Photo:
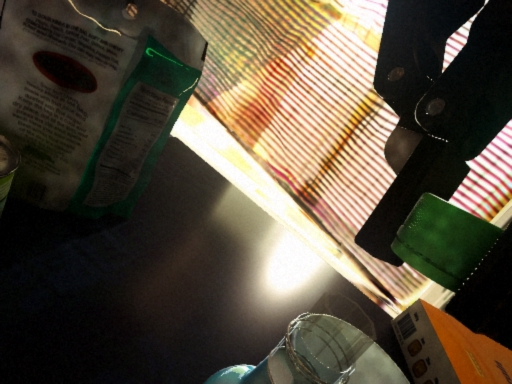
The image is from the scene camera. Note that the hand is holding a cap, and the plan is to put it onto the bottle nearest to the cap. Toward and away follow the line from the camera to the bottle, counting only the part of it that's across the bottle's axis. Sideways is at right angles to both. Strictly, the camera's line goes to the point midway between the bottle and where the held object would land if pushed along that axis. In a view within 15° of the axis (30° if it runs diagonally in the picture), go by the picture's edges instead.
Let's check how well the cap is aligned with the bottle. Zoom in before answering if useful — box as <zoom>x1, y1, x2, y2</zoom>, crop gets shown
<zoom>252, 124, 512, 384</zoom>
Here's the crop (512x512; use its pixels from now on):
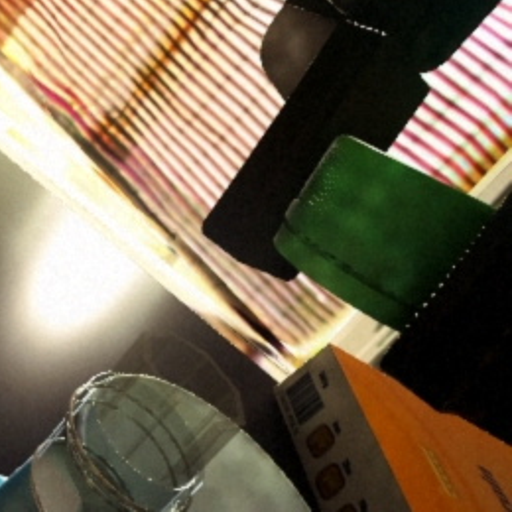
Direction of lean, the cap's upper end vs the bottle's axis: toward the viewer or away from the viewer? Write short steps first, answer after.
Leading end at [355, 289]
10 mm back along its center line: [394, 229]
If it were straight, that would be at [405, 236]
The difference has a component of 0.7 px away from the viewer
At about 1.09 px/mm, that's 0.7 / 1.09 = 0.6 mm
Its upper end leans asin(0.6 / 10) = 3° that way, so its leading end points toward the viewer
=> away
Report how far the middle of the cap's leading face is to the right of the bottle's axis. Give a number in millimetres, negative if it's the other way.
8.2
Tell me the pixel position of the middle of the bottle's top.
[193, 375]
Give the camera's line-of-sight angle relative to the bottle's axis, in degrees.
63°
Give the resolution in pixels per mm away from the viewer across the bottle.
2.7
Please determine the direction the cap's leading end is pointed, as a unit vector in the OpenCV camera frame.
[-0.43, 0.87, 0.22]
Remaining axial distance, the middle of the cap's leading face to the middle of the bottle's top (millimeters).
29.0 mm
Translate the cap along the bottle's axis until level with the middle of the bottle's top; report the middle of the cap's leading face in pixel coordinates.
[229, 420]
